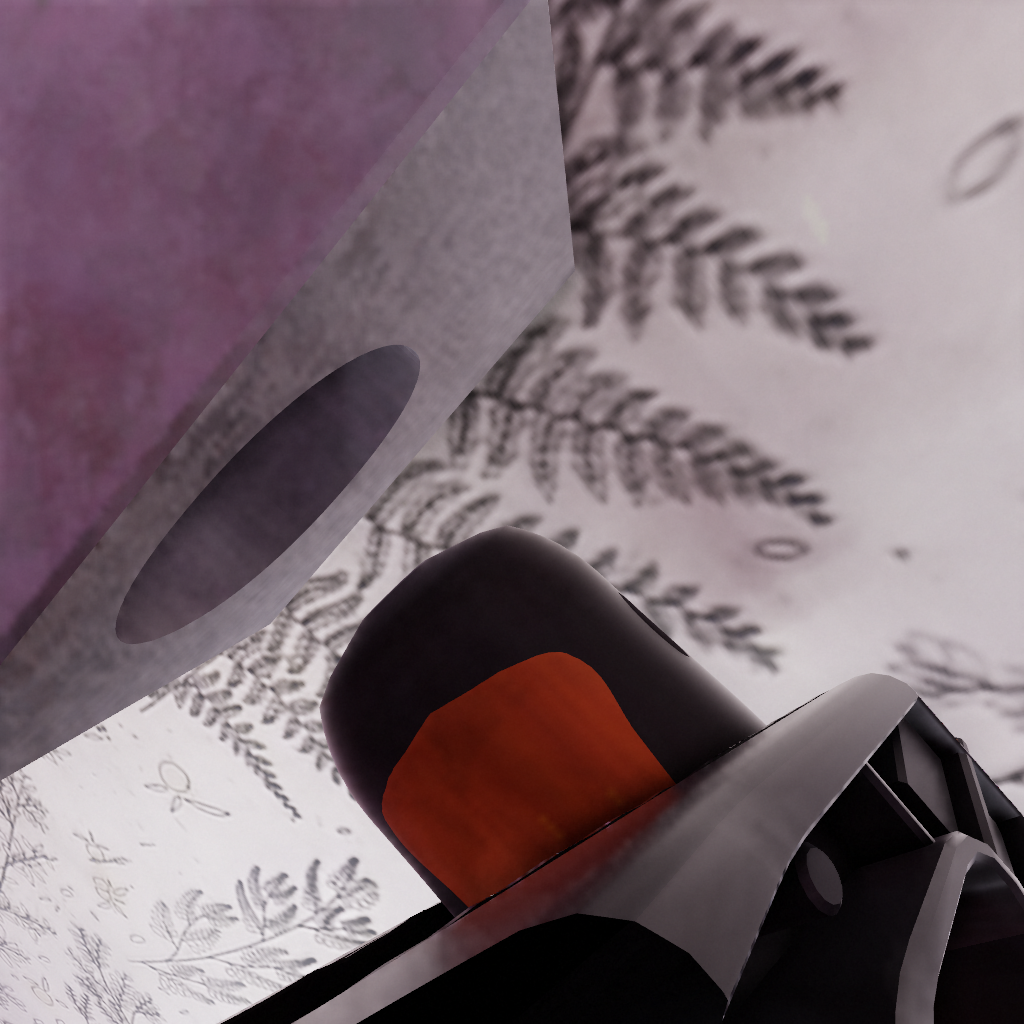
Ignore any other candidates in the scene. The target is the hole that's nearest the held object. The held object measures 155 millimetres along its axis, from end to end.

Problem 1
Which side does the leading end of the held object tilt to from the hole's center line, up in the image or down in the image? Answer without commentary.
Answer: up
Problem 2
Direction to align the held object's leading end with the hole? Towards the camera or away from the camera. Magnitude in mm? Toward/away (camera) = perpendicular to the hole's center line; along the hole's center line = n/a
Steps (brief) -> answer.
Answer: Leading end at [394, 590], hole at [286, 495]
Gap along the axis ≈ 9.6 mm
Pushed straight in, it lands at [292, 497]
Its miss has a component of 6.0 px away from the camera
Scale that way ≈ 3.56 px/mm
Offset = 6.0 / 3.56 = 1.7 mm
So: towards, 1.7 mm
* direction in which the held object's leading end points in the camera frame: [-0.70, -0.71, 0.01]
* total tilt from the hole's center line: 3°
